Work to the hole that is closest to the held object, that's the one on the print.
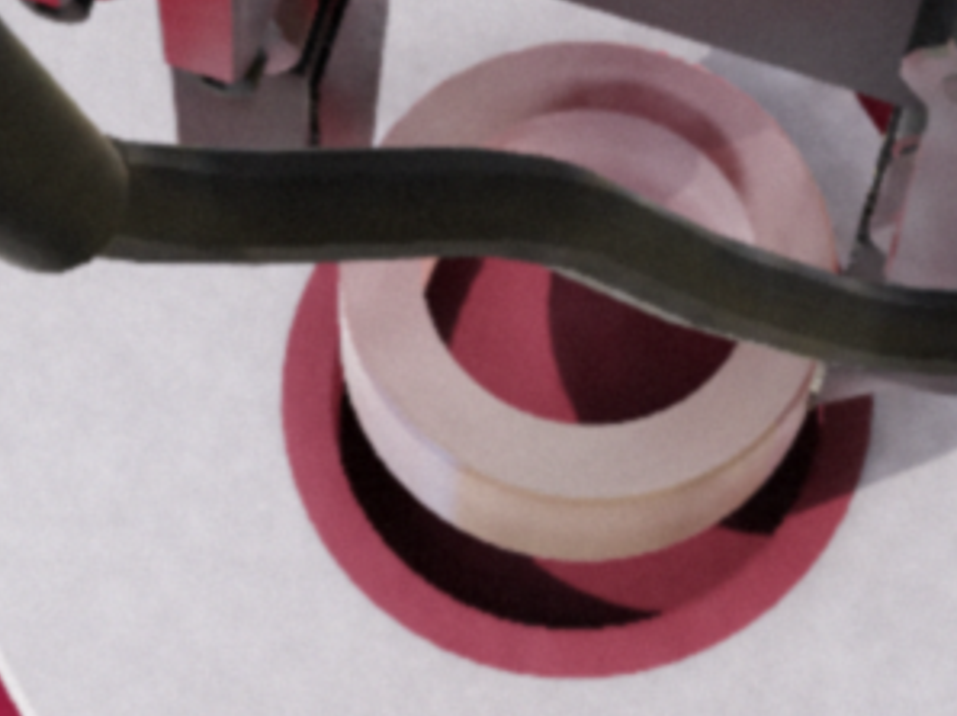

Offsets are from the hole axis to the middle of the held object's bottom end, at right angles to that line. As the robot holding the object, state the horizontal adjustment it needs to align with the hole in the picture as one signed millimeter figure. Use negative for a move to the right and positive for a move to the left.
+0.7 mm
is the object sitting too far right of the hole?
yes
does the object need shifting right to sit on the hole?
no
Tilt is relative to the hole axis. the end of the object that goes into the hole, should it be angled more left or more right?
right
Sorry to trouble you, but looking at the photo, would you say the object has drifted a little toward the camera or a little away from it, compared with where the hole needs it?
away
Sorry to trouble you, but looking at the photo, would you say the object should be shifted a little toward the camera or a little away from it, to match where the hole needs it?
toward
